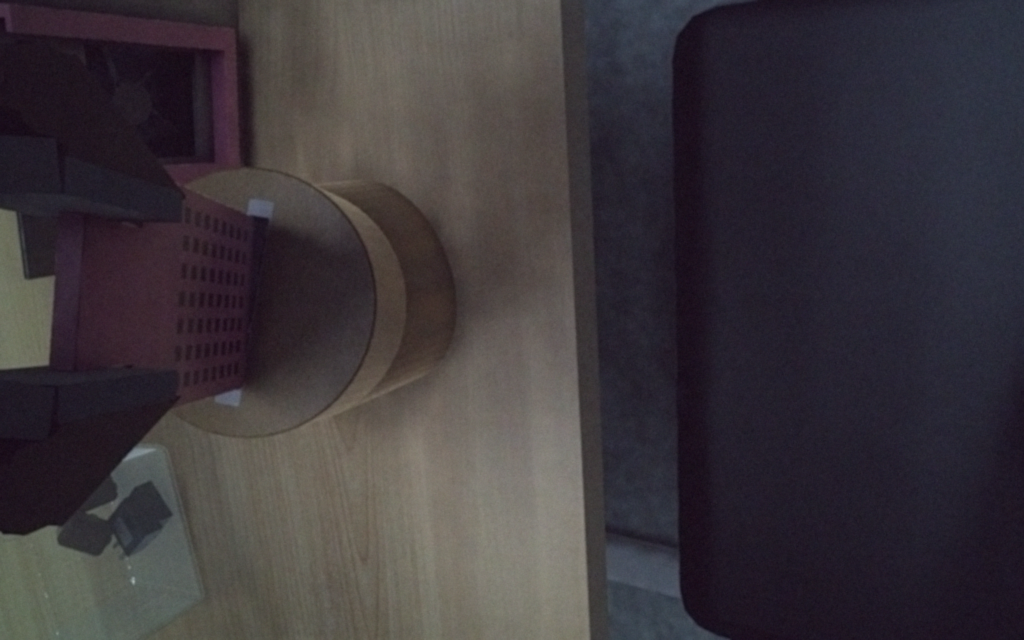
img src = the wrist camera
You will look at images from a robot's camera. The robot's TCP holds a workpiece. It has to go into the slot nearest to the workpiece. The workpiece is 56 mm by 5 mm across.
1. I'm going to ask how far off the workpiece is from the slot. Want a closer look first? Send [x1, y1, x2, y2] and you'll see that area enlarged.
[0, 50, 370, 420]
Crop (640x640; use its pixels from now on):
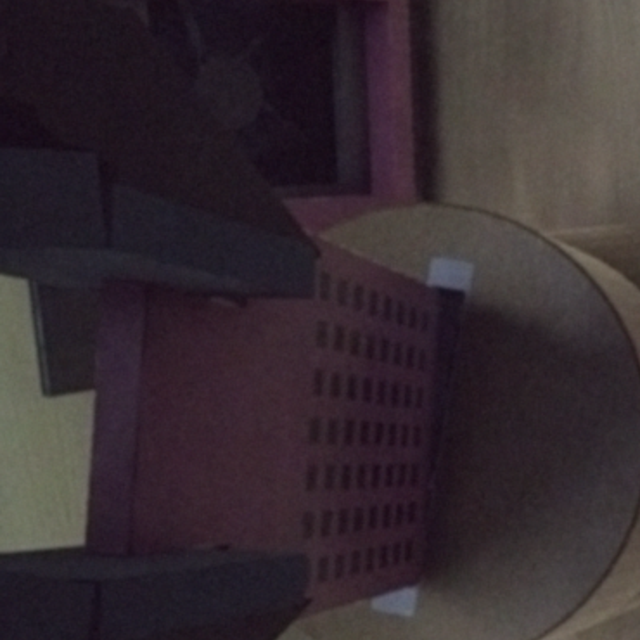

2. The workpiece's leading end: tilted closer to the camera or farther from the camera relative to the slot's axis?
farther

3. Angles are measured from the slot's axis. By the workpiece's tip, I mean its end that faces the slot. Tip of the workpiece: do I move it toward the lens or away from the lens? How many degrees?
Toward the lens, 10°

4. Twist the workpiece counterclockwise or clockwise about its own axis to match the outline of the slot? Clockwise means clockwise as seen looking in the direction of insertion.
clockwise

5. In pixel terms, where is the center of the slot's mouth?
(422, 437)

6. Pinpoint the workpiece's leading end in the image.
(421, 436)

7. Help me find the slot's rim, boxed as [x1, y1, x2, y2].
[378, 284, 466, 589]

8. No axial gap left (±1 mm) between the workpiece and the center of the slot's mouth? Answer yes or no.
yes

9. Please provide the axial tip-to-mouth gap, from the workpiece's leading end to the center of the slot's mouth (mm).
0.8

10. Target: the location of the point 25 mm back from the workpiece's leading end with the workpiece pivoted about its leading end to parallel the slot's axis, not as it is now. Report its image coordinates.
(353, 432)

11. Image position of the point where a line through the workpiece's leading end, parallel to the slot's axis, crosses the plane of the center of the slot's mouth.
(423, 436)
